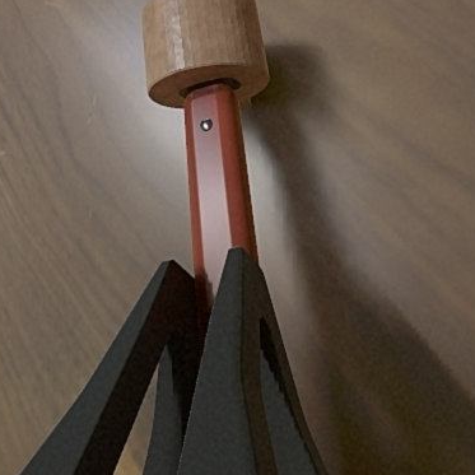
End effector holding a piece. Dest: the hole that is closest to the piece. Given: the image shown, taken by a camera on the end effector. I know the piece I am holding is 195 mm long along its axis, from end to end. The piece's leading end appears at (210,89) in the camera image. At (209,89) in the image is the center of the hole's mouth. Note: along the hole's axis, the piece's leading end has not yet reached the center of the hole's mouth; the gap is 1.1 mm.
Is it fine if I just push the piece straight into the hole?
Not yet. Tilt the piece's rear end 6° farther from the camera, pivoting on its leading end. Shift the piece 2.3 mm farther from the camera. Then push it straight in.
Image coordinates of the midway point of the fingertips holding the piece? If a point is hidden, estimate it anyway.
(212,264)
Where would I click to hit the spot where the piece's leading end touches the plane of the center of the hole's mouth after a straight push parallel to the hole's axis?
(209,86)
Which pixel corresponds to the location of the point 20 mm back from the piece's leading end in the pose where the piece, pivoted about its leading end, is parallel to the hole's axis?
(218,150)
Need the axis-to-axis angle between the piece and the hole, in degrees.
7
